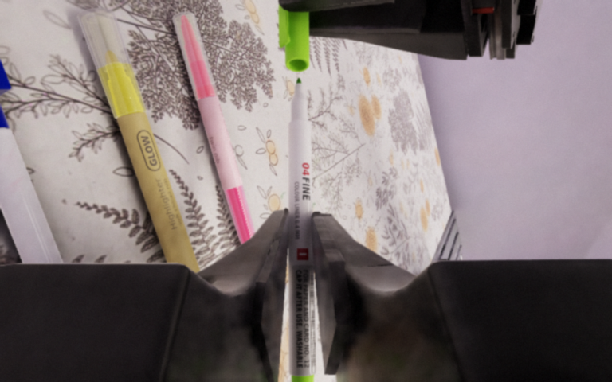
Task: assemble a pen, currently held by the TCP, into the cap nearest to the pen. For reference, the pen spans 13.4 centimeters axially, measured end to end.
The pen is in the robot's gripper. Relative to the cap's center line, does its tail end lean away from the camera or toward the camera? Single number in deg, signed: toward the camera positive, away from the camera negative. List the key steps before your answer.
Leading end at [298, 78]
50 mm back along its center line: [300, 180]
If it were straight, that would be at [300, 180]
The difference has a component of 0.3 px away from the camera
At about 0.68 px/mm, that's 0.3 / 0.68 = 0.4 mm
Its tail end leans asin(0.4 / 50) = 0° that way
=> 0

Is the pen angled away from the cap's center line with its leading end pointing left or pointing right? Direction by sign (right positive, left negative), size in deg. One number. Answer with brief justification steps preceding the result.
Leading end at [298, 78]
50 mm back along its center line: [300, 180]
If it were straight, that would be at [300, 180]
The difference has a component of 0.0 px left
At about 2.32 px/mm, that's 0.0 / 2.32 = 0.0 mm
Its tail end leans asin(0.0 / 50) = 0° that way
=> 0

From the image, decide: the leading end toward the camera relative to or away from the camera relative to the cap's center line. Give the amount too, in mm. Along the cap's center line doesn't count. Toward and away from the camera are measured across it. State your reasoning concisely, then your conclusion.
Leading end at [298, 78], cap at [297, 64]
Gap along the axis ≈ 4.7 mm
Pushed straight in, it lands at [298, 69]
Its miss has a component of 4.3 px away from the camera
Scale that way ≈ 1.28 px/mm
Offset = 4.3 / 1.28 = 3.4 mm
=> Away, 3.4 mm
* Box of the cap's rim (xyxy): [288, 59, 306, 70]
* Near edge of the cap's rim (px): [297, 59]
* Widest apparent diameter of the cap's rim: 18 px
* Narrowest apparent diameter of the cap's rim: 11 px
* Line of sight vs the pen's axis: 58°
